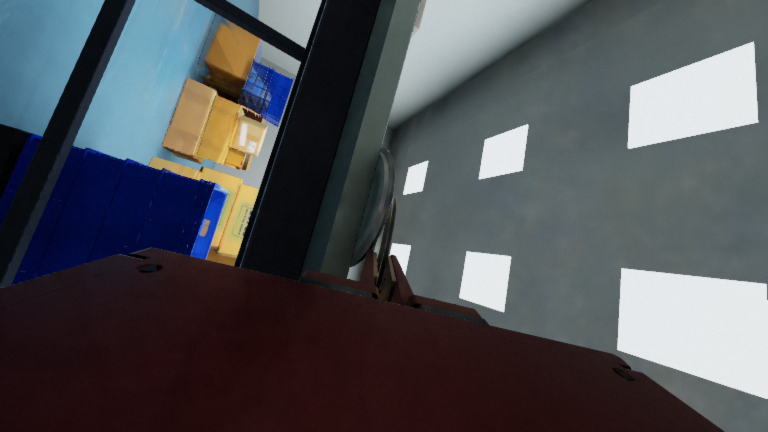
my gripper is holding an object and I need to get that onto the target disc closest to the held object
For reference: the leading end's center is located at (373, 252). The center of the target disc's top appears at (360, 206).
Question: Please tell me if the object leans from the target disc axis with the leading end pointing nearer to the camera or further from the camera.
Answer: Further
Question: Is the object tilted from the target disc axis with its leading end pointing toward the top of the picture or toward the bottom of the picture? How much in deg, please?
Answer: Down, 2 degrees
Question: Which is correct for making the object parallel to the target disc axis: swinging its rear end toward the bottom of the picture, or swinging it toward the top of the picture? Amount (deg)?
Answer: Down, 2 degrees
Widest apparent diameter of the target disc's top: 124 px
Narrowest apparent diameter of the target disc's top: 48 px
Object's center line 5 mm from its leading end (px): (379, 253)
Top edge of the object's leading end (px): (386, 199)
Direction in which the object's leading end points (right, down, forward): [-0.96, -0.25, -0.09]
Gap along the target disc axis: 19.7 mm
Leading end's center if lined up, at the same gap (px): (382, 213)
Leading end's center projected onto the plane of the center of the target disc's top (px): (350, 246)
